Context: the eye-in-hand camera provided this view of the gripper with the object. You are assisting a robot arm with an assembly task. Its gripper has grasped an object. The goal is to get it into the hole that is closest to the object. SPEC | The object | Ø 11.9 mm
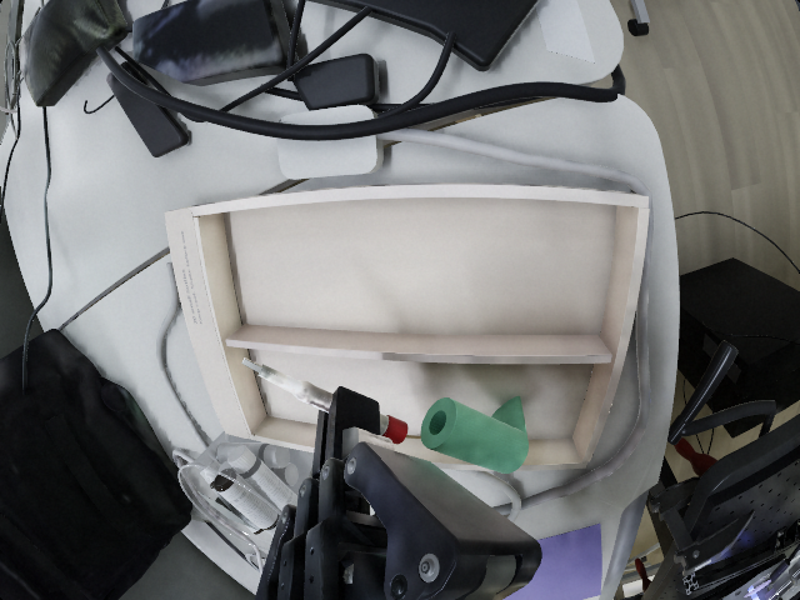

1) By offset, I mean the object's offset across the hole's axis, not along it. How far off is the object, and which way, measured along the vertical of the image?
11.6 mm toward the bottom

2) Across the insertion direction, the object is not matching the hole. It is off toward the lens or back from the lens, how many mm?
Back from the lens, 2.9 mm.

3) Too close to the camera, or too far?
Too far.
